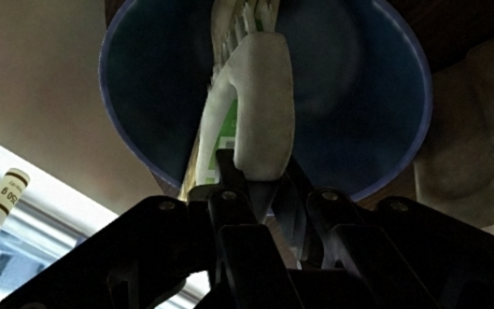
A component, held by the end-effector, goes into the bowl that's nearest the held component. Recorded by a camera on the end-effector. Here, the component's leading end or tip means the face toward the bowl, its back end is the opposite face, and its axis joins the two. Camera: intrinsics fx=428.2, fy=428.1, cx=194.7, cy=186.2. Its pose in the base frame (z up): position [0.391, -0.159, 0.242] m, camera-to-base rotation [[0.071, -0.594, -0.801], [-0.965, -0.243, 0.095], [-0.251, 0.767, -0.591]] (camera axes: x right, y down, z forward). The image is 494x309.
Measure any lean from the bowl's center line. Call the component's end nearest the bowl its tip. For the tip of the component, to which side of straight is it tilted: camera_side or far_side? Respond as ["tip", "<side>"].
["tip", "camera_side"]
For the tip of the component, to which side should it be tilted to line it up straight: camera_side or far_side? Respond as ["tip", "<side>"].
["tip", "far_side"]
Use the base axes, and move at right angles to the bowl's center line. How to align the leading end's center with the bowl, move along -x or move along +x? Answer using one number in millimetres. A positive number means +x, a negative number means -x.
-33.7
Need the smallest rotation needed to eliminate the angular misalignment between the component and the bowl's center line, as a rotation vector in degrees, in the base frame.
[-15, 7, 0]
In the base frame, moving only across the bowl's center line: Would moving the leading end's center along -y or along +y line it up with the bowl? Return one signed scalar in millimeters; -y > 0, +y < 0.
7.2
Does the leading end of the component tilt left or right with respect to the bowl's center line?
left
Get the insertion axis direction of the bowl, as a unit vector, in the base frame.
[0.00, 0.00, -1.00]
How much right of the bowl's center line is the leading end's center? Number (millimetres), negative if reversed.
-8.4
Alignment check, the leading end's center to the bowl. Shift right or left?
right
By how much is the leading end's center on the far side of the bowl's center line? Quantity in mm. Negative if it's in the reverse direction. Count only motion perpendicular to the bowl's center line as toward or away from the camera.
-33.4
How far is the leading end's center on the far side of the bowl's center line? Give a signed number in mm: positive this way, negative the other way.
-33.4
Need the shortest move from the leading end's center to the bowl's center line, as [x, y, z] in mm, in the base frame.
[-33.7, -7.2, 0.0]
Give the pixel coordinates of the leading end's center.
(242, 86)
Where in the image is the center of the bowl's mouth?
(250, 121)
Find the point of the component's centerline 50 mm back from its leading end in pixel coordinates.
(249, 178)
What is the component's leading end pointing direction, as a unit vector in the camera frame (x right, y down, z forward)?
[0.00, -0.87, 0.50]
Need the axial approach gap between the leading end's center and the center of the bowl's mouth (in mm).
14.2 mm
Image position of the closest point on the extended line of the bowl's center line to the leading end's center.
(245, 139)
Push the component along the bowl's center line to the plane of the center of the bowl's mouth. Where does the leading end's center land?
(248, 68)
